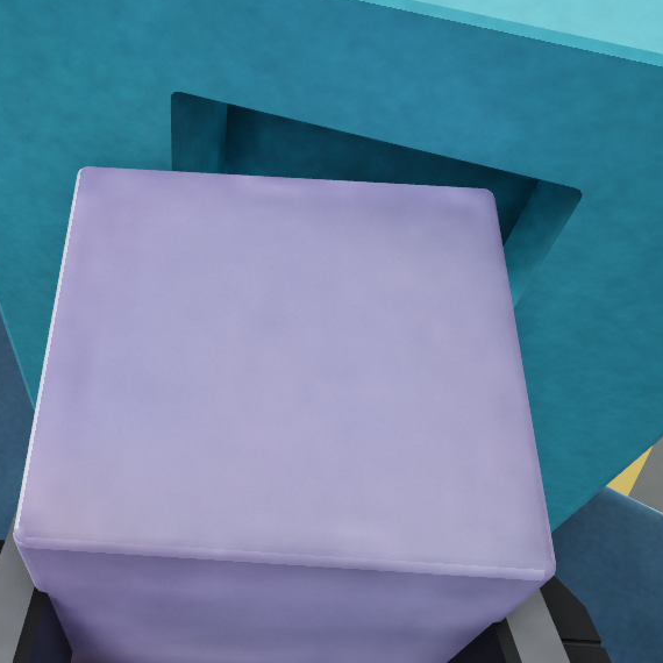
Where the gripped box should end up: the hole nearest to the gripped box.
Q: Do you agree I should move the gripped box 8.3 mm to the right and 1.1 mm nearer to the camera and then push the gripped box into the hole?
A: No. Tilt the gripped box's back end 15° to the left and 4° further from the camera, pivoting on its leading end. Then make that move, and guide it straight in.

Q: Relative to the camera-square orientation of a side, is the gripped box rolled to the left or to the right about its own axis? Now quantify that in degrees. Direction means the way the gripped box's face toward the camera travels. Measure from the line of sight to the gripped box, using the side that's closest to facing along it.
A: 4° right
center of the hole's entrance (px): [335, 271]
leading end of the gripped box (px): [264, 303]
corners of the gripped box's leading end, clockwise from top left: [77, 161], [494, 180], [395, 404], [108, 388]
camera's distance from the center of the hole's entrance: 13.0 cm
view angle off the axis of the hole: 51°
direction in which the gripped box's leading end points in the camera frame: [0.07, -0.89, 0.45]
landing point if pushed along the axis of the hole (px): [281, 258]
